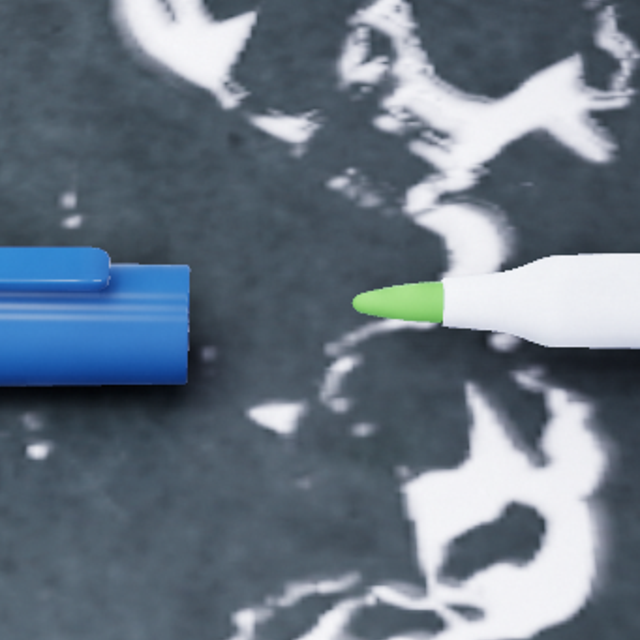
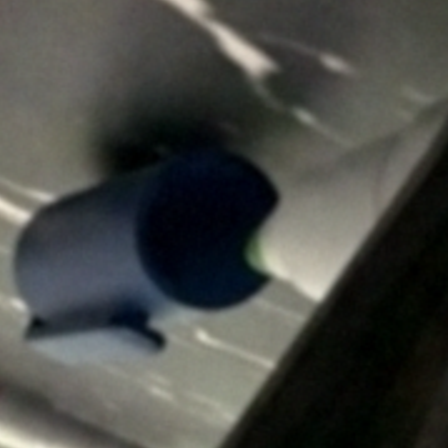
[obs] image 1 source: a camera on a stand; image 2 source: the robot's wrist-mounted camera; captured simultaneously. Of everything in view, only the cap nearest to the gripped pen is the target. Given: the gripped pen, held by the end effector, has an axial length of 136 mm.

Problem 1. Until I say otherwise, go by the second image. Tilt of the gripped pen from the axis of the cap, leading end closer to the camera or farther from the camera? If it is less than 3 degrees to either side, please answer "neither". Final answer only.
neither

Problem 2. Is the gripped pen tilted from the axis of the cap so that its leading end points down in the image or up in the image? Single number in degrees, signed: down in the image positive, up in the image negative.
0

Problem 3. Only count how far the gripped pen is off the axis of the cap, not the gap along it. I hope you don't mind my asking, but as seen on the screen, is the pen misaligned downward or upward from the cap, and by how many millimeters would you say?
Downward, 2.0 mm

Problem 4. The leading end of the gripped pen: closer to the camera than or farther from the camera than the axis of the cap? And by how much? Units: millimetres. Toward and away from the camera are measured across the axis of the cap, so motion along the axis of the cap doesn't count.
Closer, 1.7 mm

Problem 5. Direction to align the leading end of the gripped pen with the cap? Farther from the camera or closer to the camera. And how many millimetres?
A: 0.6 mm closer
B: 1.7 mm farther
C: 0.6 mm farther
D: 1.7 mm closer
B
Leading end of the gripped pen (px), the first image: [352, 303]
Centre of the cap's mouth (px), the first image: [188, 324]
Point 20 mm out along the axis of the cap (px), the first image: [415, 325]
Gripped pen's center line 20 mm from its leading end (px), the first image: [589, 300]
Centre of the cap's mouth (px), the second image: [213, 230]
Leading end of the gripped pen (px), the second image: [256, 252]
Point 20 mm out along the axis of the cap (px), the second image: [304, 205]
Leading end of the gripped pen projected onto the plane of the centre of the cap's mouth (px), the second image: [194, 265]
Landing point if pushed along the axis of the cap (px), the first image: [188, 303]
